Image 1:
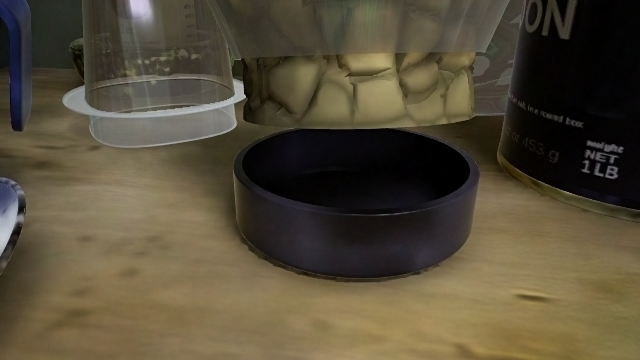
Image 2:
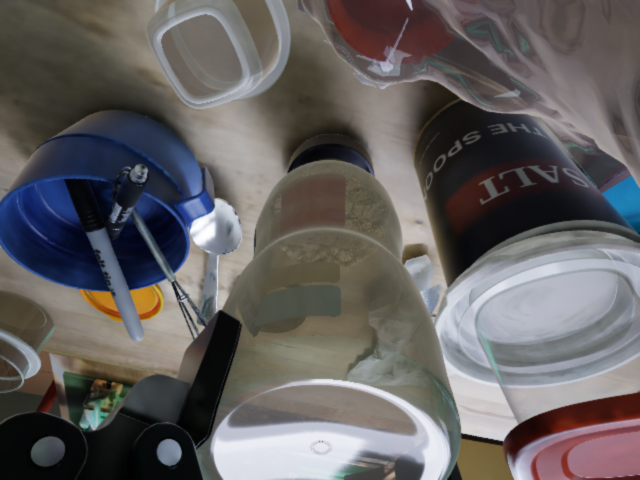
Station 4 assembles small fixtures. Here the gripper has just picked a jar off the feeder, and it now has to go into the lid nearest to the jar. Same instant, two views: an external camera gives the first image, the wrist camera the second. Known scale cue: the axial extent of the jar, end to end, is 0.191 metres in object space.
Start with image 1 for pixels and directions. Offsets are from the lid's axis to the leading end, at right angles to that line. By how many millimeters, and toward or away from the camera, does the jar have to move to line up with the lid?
2.7 mm away from the camera.

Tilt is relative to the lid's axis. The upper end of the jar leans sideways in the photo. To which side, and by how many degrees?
Left, 2°

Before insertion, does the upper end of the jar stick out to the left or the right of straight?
left

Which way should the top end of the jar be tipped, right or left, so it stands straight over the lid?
It should be tipped right.

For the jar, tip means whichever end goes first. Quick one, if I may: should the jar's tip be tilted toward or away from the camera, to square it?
Away

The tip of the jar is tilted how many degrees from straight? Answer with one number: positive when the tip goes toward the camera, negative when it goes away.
+10°

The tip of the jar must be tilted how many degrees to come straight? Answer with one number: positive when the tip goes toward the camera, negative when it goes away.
-10°
